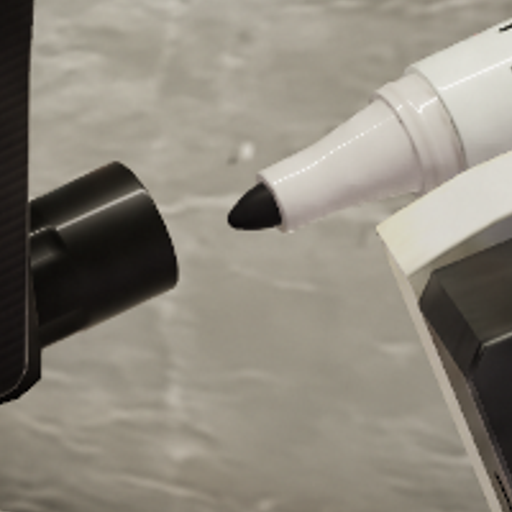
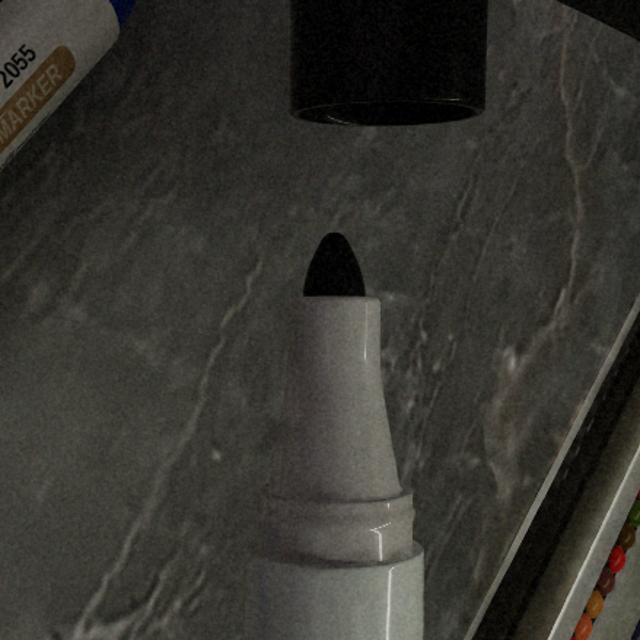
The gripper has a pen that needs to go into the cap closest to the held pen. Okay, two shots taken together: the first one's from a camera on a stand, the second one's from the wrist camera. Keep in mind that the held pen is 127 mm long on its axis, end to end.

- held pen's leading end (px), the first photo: (228, 223)
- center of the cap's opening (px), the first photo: (143, 224)
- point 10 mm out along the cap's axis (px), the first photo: (229, 183)
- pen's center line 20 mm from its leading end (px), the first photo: (402, 142)
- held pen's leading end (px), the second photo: (334, 232)
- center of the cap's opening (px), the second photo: (386, 114)
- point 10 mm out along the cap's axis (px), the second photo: (384, 254)
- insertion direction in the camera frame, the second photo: [0.00, -0.99, -0.17]
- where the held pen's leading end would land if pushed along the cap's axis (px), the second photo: (334, 115)
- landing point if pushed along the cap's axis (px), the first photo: (156, 258)
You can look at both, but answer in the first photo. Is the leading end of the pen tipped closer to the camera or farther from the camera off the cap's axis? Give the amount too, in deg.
4° farther
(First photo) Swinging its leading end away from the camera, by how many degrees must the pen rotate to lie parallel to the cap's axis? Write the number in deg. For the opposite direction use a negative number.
-4
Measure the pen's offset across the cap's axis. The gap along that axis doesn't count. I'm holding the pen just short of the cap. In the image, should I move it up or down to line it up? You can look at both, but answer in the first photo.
up
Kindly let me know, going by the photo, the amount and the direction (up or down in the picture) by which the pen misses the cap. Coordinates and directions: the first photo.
Down, 3.5 mm
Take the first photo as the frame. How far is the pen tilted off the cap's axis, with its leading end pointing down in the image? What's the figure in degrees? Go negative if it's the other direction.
-1
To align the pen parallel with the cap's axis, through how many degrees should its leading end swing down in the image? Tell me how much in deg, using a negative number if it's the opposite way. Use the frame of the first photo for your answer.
1
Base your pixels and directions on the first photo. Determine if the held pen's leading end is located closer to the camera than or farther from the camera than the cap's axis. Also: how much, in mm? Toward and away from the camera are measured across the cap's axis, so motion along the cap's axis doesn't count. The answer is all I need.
1.1 mm farther
